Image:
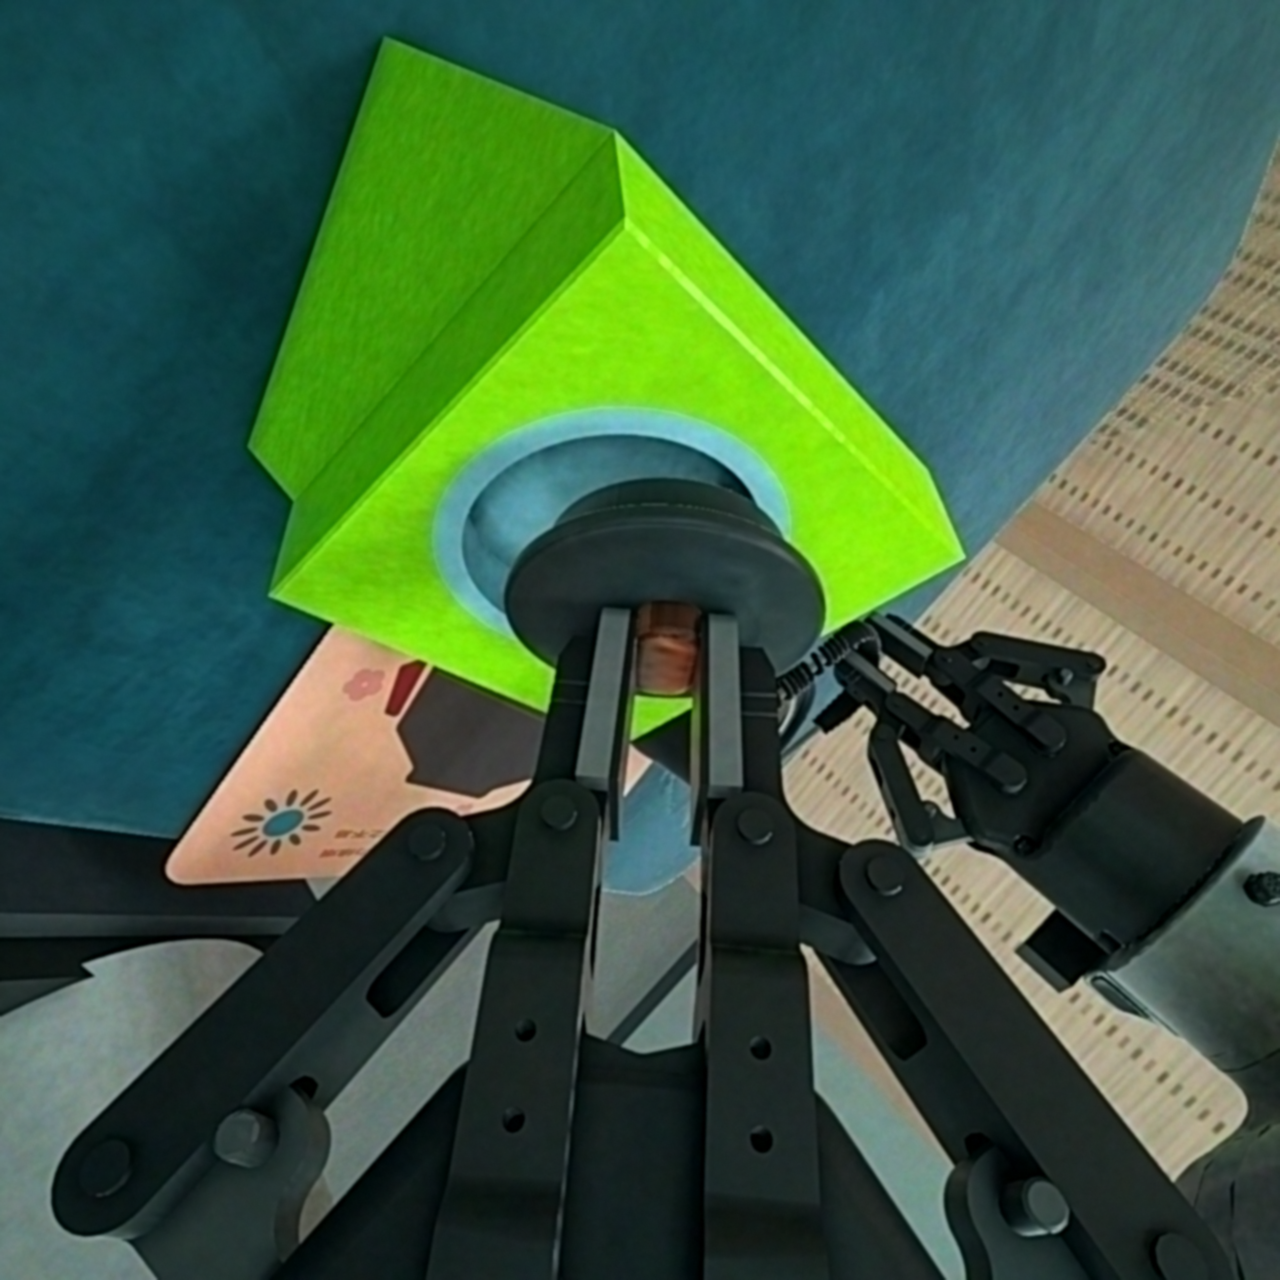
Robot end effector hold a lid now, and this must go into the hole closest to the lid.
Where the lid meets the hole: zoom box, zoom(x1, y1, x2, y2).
zoom(290, 90, 1060, 860)
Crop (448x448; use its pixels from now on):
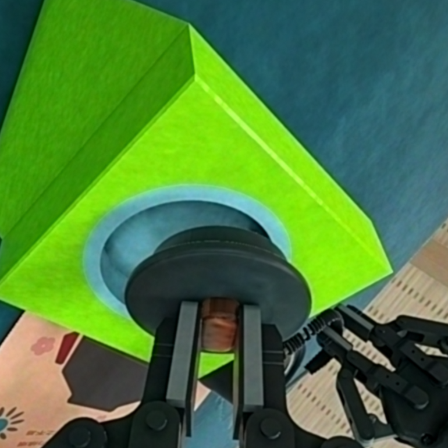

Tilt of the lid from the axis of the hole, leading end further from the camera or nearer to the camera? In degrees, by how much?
4° nearer
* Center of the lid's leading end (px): (218, 273)
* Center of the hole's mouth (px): (188, 269)
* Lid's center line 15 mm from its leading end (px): (216, 309)

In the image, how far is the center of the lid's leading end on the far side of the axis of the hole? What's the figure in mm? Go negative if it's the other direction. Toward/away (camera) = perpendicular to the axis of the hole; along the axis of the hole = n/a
-2.0

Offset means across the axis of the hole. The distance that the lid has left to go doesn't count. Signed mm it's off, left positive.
-10.7 mm

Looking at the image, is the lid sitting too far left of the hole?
No
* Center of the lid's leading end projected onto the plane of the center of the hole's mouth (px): (217, 263)
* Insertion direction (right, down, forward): [-0.07, -0.80, 0.59]
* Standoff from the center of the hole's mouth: 5.0 mm
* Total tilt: 9°
